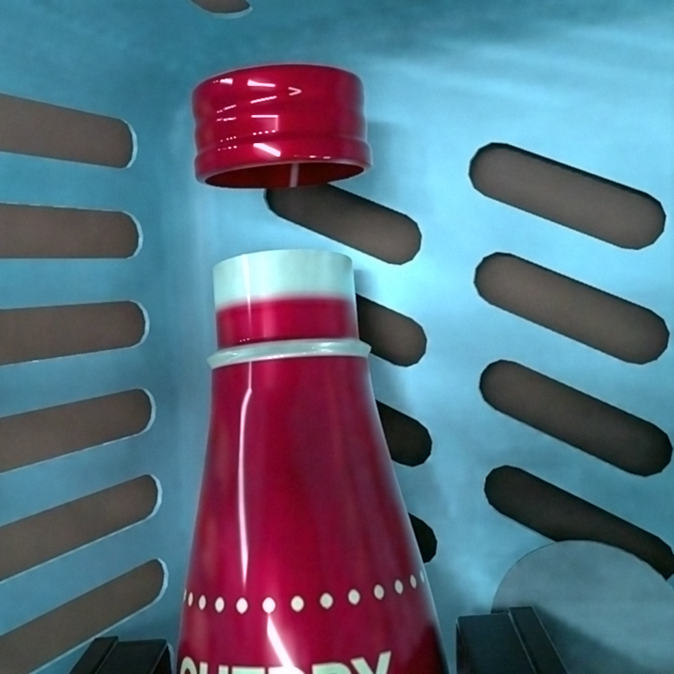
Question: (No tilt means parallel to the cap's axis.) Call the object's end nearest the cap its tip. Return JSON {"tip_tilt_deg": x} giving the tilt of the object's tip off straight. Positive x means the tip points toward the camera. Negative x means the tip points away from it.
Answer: {"tip_tilt_deg": -11}
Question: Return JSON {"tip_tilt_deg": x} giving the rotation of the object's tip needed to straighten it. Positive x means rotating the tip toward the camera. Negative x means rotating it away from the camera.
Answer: {"tip_tilt_deg": 11}
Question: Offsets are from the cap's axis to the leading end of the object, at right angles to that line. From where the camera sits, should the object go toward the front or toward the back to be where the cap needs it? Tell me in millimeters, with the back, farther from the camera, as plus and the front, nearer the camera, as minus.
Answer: -16.6 mm
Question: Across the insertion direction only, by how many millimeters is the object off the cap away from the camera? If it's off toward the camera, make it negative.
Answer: +16.6 mm
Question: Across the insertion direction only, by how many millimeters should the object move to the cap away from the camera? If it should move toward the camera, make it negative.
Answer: -16.6 mm
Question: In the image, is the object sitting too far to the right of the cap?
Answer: No
